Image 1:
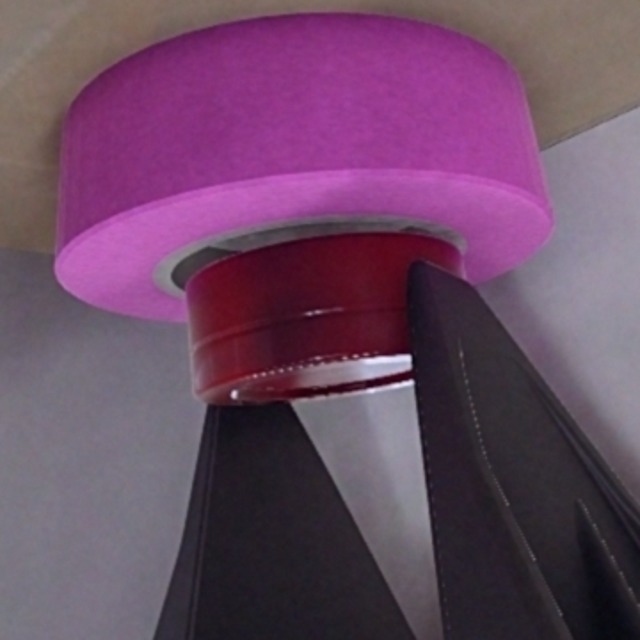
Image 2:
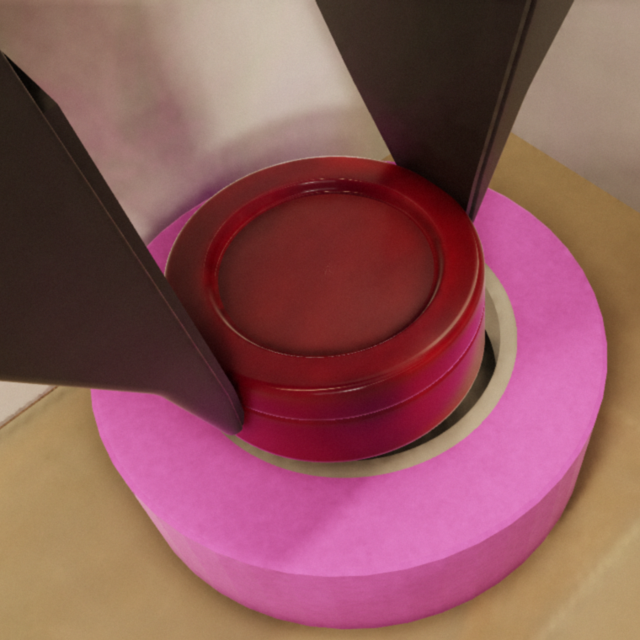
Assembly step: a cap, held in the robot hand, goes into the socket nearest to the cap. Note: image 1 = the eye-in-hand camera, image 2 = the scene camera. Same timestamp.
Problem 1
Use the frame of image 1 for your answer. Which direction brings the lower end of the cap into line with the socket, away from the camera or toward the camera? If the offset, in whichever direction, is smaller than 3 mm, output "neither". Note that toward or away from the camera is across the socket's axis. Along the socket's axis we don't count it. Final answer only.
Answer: neither
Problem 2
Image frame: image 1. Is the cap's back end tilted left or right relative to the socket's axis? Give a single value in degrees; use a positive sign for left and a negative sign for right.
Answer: -1
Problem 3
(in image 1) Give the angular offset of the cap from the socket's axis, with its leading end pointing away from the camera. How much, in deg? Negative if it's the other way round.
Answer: -1
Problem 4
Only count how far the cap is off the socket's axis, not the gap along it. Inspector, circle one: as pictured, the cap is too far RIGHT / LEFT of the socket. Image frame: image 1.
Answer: Right
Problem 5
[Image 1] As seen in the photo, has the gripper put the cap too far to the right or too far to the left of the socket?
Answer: It has put it too far to the right.
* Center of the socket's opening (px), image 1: (312, 268)
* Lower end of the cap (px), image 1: (325, 275)
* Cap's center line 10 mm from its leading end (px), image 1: (332, 337)
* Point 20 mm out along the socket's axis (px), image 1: (324, 393)
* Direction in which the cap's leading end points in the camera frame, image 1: [-0.13, -0.90, 0.41]
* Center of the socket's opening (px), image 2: (354, 331)
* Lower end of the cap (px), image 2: (339, 336)
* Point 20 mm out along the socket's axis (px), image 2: (342, 243)
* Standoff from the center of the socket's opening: 0.0020 m
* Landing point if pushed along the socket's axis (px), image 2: (340, 343)
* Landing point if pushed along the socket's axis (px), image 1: (324, 263)
